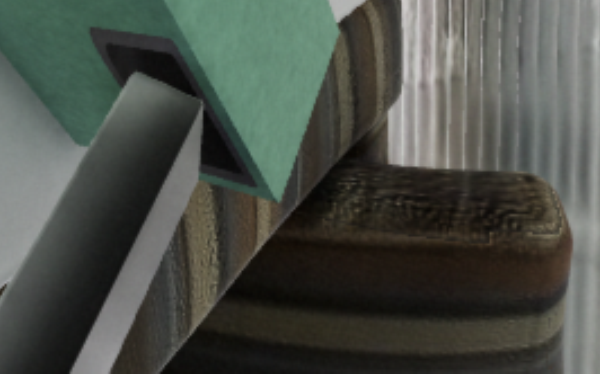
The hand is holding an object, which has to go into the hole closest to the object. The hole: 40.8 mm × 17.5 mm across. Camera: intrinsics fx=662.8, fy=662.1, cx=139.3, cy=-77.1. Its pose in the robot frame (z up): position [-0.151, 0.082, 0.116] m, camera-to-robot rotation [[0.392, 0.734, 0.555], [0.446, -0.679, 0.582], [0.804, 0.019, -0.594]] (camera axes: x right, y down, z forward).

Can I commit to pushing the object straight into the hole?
Not yet. Twist the object 24° counterclockwise, as seen from its tail end. Then push it straight in.
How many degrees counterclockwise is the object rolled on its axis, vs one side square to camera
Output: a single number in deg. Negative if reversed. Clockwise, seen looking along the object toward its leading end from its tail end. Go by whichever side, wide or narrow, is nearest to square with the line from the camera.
11
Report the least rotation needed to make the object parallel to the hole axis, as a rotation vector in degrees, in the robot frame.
[-2, 0, -1]
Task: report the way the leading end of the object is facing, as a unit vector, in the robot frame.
[-0.01, 1.00, 0.04]
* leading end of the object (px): [167, 125]
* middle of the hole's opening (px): [173, 111]
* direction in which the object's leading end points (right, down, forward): [0.47, -0.69, 0.55]
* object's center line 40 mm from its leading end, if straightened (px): [62, 336]
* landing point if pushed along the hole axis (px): [173, 112]
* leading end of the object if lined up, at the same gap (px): [166, 125]
